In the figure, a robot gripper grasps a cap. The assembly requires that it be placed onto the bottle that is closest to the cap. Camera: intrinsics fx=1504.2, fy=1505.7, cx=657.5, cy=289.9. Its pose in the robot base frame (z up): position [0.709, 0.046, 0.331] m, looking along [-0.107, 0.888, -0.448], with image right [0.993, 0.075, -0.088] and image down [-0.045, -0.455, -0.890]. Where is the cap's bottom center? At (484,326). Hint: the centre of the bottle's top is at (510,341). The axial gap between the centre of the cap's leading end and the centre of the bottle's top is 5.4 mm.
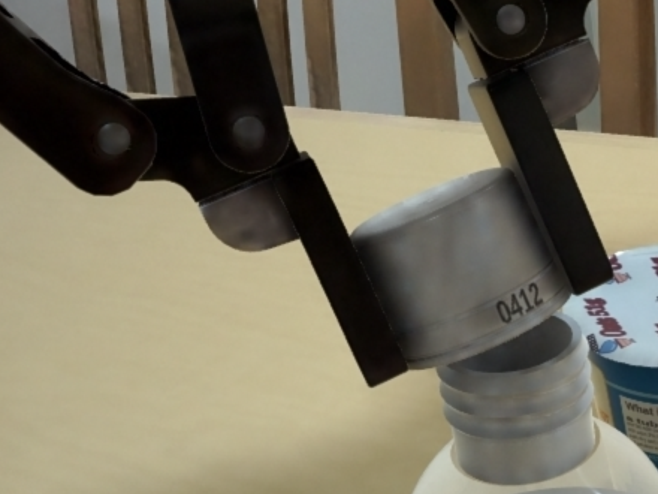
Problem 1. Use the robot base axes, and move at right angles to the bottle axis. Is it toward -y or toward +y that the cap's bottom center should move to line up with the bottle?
+y
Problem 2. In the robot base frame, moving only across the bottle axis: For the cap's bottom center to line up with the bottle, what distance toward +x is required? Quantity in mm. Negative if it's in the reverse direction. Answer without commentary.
2.9
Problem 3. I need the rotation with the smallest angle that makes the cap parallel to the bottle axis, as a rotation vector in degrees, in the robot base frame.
[9, 17, 0]
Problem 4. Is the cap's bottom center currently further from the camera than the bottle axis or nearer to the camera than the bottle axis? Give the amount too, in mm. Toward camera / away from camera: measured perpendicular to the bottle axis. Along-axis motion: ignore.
Nearer, 3.8 mm
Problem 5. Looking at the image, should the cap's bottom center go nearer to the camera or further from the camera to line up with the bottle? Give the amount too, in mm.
Further, 3.8 mm
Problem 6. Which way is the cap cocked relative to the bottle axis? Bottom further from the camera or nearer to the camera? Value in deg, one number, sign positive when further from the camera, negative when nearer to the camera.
-13
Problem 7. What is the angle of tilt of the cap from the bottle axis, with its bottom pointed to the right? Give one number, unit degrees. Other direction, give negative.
14
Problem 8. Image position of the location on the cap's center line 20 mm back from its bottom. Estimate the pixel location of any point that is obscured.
(437,219)
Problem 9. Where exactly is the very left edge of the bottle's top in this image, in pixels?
(437,352)
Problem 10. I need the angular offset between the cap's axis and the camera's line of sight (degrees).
77°
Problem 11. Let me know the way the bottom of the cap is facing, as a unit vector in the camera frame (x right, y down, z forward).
[0.36, 0.90, 0.25]
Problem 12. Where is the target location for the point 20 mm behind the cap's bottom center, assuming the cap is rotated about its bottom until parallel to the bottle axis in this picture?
(467,218)
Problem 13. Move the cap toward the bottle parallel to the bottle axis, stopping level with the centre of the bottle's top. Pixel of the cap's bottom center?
(489,354)
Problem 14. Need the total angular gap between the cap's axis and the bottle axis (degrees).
20°
